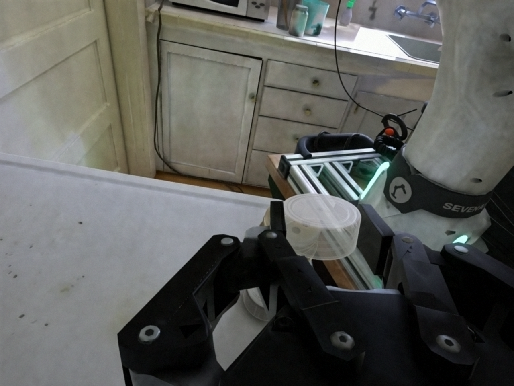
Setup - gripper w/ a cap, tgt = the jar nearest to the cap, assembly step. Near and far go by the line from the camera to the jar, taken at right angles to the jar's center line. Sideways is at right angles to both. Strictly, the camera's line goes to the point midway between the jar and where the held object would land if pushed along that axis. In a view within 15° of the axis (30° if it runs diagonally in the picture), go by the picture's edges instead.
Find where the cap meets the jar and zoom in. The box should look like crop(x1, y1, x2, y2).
crop(230, 146, 470, 386)
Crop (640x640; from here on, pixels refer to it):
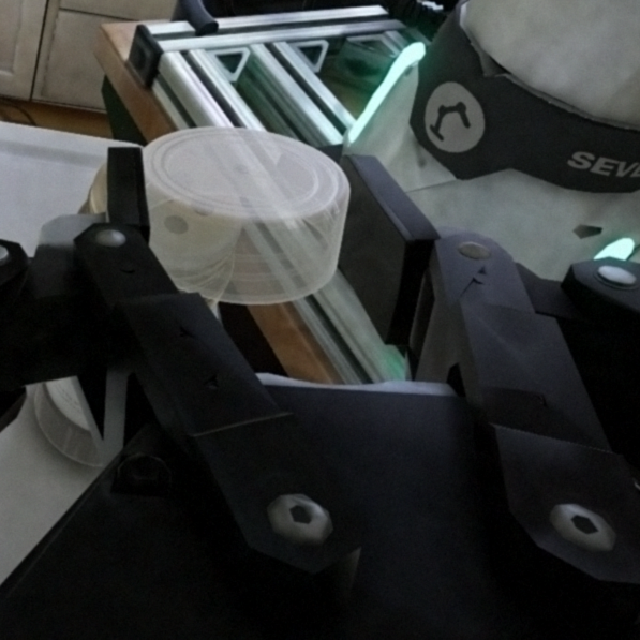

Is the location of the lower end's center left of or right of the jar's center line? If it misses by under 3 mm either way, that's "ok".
Right

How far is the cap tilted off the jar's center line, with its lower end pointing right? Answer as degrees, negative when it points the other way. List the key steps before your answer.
Lower end at (231, 242)
10 mm back along its center line: (236, 202)
If it were straight, that would be at (245, 211)
The difference has a component of 10.8 px left
At about 4.9 px/mm, that's 10.8 / 4.9 = 2.2 mm
Its top leans asin(2.2 / 10) = 13° that way, so its lower end points right
Final answer: 13

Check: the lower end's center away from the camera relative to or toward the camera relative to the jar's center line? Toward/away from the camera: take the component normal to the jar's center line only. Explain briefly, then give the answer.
Lower end at (231, 242), jar at (169, 197)
Gap along the axis ≈ 16.3 mm
Pushed straight on, it lands at (211, 288)
Its miss has a component of 68.5 px toward the camera
Scale that way ≈ 2.97 px/mm
Offset = 68.5 / 2.97 = 23.1 mm
Final answer: Toward

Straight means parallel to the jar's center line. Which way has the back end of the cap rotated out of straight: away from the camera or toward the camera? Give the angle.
Away from the camera, 13°

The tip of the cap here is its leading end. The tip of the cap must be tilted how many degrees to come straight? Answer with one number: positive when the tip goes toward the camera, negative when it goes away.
-13°
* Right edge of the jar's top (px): (243, 226)
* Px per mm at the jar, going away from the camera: 2.7
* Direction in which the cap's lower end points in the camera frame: [-0.02, 0.91, 0.41]
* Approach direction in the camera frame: [-0.15, 0.75, 0.65]
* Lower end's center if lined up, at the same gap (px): (184, 151)
